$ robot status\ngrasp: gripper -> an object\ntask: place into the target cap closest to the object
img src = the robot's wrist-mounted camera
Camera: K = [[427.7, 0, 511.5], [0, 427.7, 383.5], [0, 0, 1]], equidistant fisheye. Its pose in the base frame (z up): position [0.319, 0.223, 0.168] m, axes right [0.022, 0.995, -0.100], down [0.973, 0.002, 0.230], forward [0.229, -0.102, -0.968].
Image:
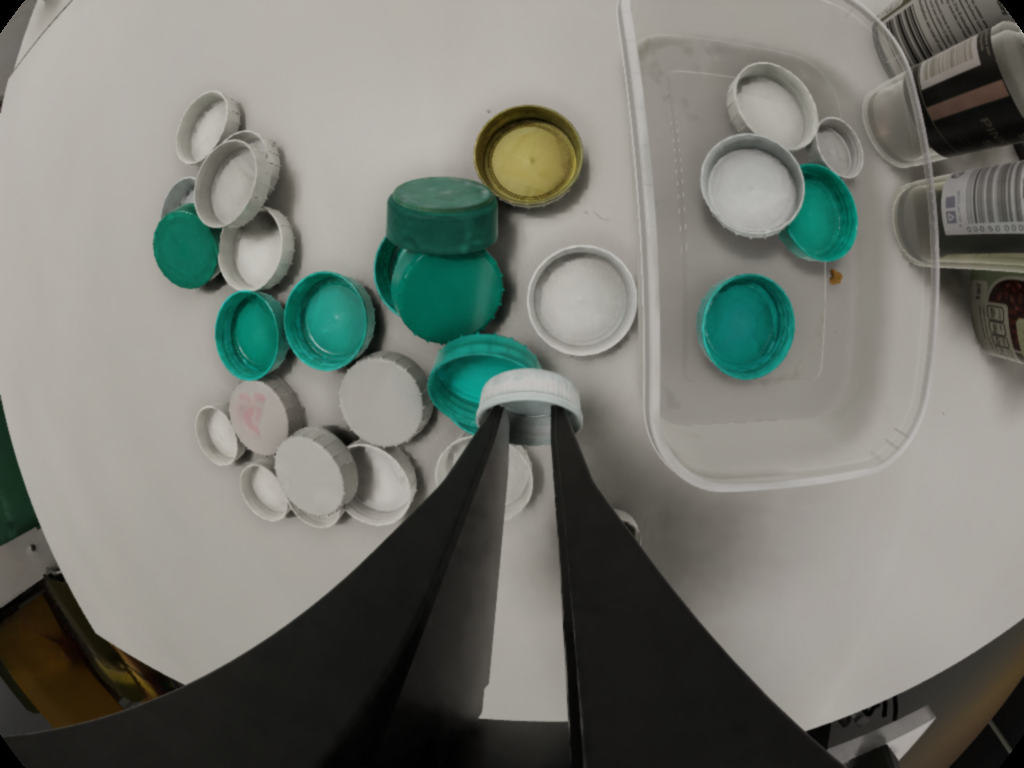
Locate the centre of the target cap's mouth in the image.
[484, 395]
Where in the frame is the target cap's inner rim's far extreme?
[483, 427]
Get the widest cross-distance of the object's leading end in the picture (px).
96
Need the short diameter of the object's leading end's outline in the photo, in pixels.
49
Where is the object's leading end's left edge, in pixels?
[482, 388]
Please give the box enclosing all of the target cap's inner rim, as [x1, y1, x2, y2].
[430, 356, 540, 427]
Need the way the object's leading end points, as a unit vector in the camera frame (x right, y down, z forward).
[0.05, -0.86, 0.51]
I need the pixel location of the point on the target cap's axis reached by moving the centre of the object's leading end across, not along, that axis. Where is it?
[478, 440]
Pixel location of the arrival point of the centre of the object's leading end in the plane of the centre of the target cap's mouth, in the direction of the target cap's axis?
[532, 344]
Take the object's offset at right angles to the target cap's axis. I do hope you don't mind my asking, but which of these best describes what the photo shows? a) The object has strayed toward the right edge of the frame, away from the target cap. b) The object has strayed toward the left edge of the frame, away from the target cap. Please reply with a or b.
a
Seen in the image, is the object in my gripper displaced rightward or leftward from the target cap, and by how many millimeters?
Rightward, 13.7 mm
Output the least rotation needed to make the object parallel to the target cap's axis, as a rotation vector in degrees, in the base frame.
[0, -9, 0]
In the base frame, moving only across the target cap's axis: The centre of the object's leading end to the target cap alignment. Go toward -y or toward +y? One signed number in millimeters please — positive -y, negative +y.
17.7
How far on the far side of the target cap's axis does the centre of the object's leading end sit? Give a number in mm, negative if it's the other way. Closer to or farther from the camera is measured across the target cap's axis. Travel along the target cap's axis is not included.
-27.3
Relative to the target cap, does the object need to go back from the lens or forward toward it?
Back from the lens, 27.3 mm.
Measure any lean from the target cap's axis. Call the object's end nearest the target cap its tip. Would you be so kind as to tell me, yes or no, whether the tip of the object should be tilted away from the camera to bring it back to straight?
Yes
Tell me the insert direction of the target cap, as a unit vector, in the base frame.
[-0.60, 0.00, -0.80]
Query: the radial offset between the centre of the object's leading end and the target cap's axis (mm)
30.5
